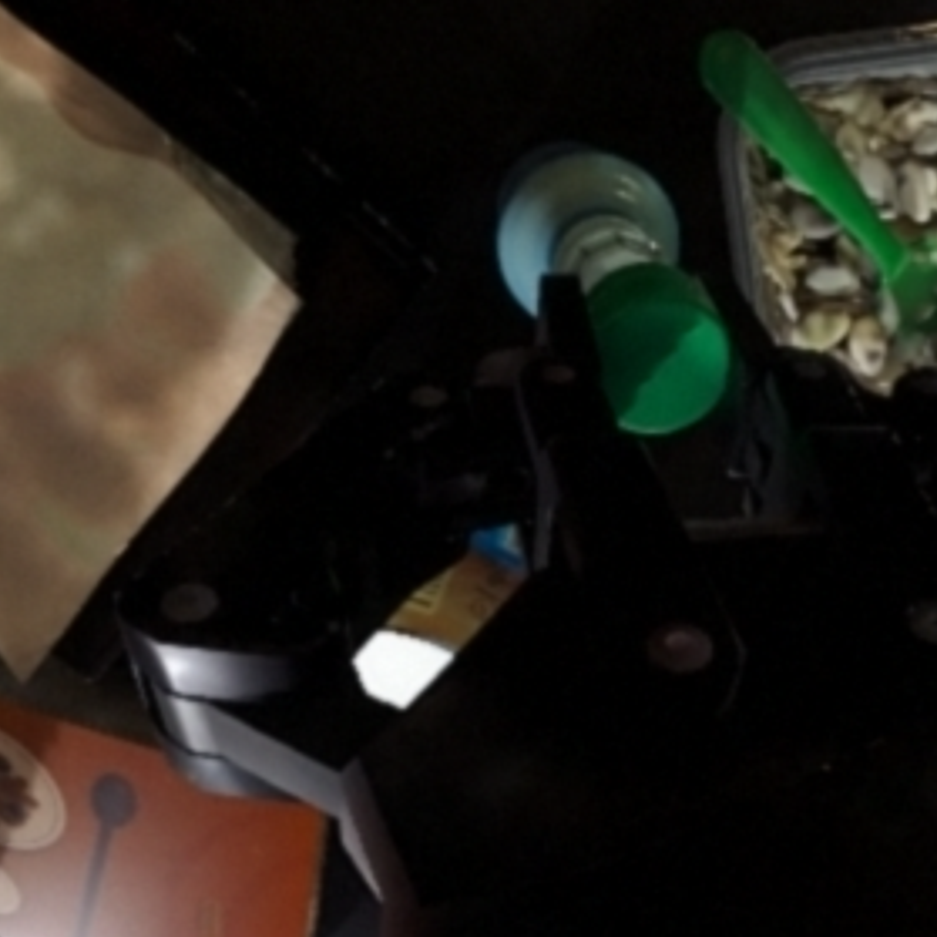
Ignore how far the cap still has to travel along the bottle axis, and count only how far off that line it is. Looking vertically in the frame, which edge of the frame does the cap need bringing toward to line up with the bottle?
The top edge

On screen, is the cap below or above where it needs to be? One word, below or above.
below

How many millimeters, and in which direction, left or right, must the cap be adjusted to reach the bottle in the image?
3 mm, left

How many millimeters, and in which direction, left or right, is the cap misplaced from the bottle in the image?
3 mm, right

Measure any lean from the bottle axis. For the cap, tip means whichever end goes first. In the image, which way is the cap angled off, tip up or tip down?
Tip up
